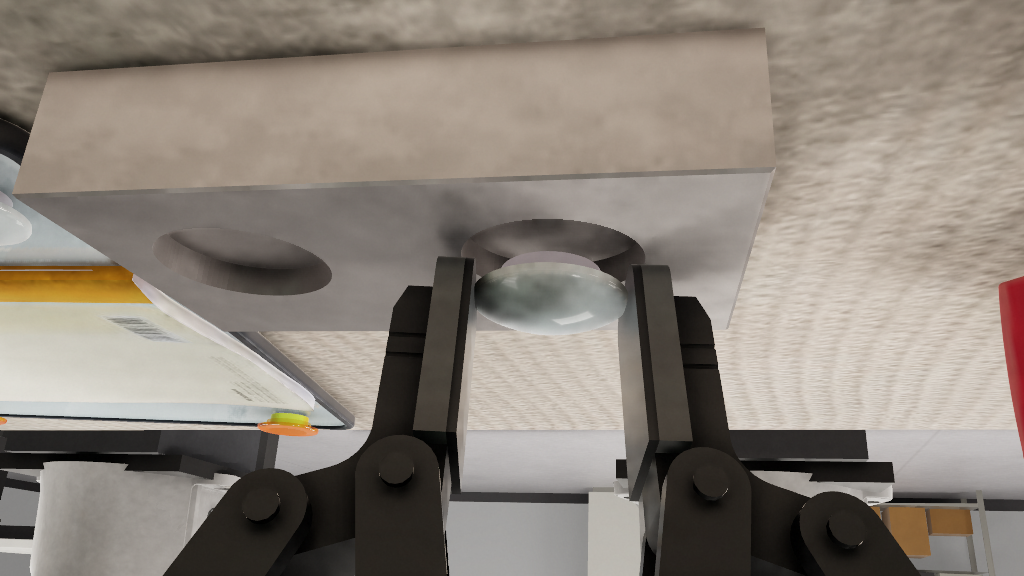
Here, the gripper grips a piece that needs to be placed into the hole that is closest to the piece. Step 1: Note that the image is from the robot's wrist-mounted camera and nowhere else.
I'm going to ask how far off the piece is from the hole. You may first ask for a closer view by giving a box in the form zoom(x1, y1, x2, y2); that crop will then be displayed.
zoom(350, 120, 680, 450)
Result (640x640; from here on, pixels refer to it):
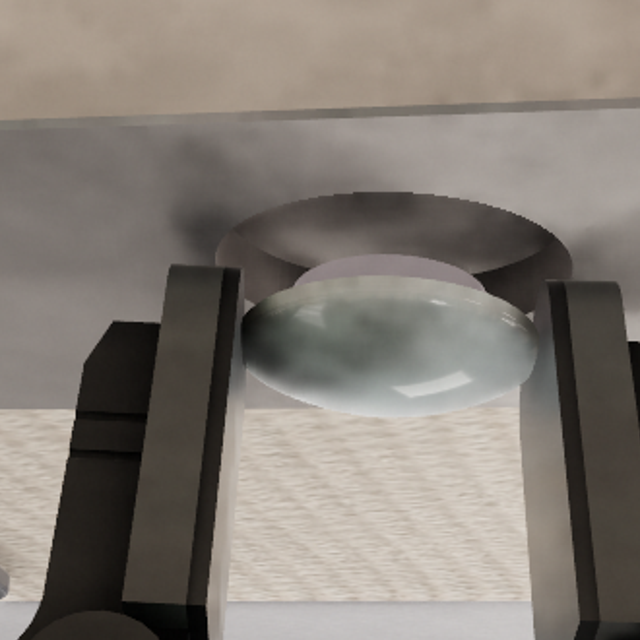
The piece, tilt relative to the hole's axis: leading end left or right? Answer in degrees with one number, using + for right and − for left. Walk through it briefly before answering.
Leading end at (389, 298)
10 mm back along its center line: (386, 392)
If it were straight, that would be at (386, 394)
The difference has a component of 0.1 px right
At about 10.43 px/mm, that's 0.1 / 10.43 = 0.0 mm
Its rear end leans asin(0.0 / 10) = 0° that way
Answer: 0
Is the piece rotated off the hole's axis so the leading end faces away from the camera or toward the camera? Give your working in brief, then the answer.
Leading end at (389, 298)
10 mm back along its center line: (386, 392)
If it were straight, that would be at (386, 394)
The difference has a component of 1.8 px toward the camera
At about 3.34 px/mm, that's 1.8 / 3.34 = 0.5 mm
Its rear end leans asin(0.5 / 10) = 3° that way, so its leading end points away from the camera
Answer: away
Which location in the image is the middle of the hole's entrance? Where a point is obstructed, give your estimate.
(392, 270)
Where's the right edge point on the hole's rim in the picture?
(571, 276)
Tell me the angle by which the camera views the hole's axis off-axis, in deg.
67
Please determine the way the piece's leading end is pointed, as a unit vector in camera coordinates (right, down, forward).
[0.05, -0.91, 0.41]
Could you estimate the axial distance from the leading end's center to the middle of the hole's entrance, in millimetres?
2.7
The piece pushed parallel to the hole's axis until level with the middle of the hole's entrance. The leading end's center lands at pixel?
(390, 273)
